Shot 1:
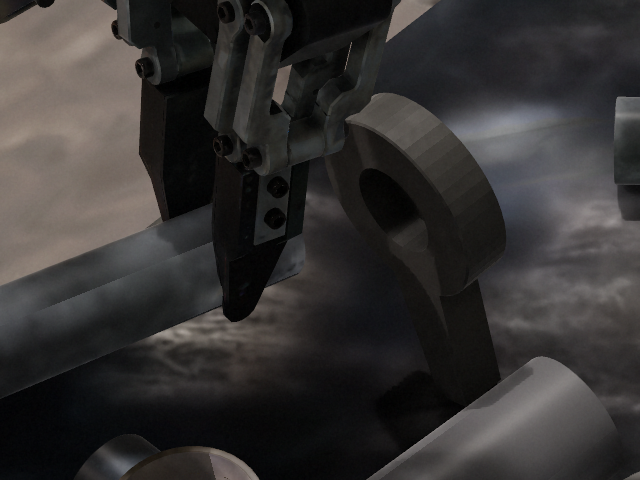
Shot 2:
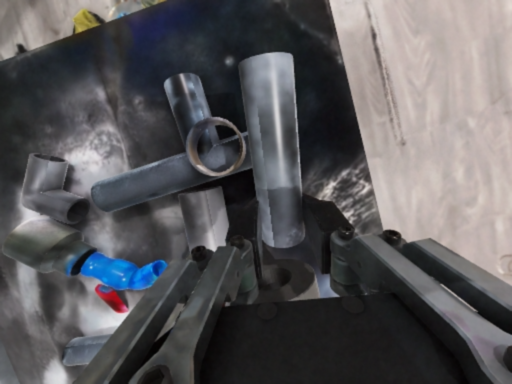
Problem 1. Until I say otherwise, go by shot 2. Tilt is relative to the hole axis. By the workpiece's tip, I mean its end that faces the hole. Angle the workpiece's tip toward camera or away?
toward
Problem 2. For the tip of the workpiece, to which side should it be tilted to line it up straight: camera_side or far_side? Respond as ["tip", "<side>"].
["tip", "camera_side"]
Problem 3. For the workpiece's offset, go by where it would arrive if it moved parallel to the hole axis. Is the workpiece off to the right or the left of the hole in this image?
The right
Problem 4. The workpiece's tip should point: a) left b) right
b
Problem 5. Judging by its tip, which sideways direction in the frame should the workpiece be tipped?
Right
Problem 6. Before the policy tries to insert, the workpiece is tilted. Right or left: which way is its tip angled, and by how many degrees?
Left, 6 degrees
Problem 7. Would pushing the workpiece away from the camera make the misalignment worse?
No
